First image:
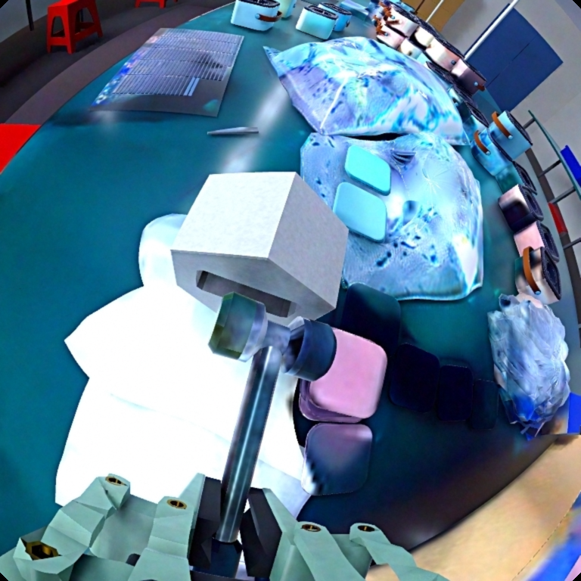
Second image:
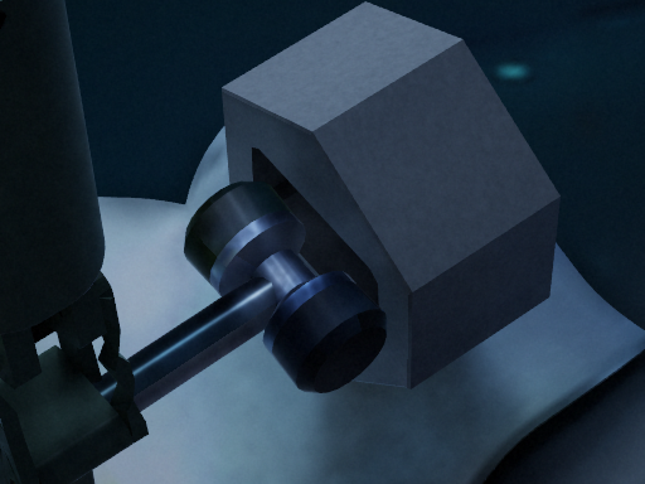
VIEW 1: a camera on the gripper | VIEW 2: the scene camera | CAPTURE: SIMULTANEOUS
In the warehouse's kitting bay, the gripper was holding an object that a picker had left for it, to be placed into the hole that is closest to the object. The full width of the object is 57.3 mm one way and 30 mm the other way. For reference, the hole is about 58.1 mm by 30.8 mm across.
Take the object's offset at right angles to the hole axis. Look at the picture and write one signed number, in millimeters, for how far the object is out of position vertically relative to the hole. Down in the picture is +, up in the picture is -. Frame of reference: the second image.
+5.9 mm
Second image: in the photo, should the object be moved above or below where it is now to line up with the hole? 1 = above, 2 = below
1
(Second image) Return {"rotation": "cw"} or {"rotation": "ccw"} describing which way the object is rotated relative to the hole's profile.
{"rotation": "cw"}
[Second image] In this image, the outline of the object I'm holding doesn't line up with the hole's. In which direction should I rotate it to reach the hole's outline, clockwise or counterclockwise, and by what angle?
Counterclockwise, 3°.
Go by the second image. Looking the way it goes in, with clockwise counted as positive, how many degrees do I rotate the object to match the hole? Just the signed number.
-3
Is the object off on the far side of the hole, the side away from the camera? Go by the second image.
No
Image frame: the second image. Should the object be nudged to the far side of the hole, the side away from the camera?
Yes
